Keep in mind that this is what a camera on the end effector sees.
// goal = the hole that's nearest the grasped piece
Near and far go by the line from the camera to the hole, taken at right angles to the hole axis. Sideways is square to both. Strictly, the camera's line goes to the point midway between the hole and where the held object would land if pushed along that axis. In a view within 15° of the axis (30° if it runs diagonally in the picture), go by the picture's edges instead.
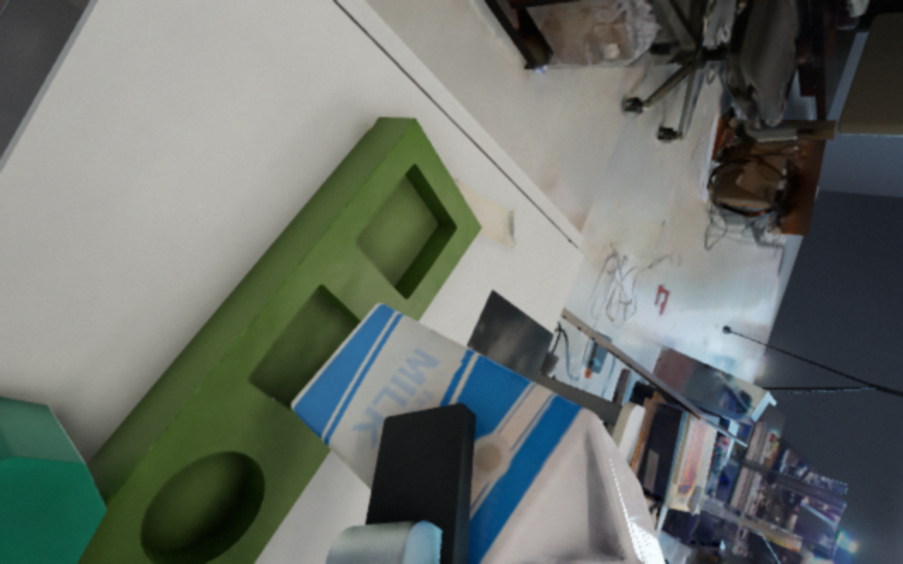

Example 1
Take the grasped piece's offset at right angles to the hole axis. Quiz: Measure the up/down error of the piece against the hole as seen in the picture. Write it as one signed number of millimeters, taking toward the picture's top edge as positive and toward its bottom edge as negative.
+1 mm
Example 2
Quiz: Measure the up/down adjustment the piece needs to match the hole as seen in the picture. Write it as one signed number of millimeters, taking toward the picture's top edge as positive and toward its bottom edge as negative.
-1 mm
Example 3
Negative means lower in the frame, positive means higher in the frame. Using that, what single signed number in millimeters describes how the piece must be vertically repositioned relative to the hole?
-1 mm
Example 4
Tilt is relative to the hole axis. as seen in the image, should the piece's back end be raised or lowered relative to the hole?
it should be raised.
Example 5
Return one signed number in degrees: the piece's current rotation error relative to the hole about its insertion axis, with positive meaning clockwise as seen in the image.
2
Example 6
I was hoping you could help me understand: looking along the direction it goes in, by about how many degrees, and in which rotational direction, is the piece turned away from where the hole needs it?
2° clockwise
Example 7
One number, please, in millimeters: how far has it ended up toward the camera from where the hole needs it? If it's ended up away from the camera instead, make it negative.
+7 mm
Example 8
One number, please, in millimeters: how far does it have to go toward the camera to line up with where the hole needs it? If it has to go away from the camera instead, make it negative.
-7 mm
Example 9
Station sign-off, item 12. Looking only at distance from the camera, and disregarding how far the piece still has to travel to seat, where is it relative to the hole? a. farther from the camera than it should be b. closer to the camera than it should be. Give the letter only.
b
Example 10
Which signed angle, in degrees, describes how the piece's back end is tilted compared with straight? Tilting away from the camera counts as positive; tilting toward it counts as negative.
-5°
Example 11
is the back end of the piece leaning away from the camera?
no
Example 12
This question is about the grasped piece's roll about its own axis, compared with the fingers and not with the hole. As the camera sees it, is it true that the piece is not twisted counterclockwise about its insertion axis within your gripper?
Yes
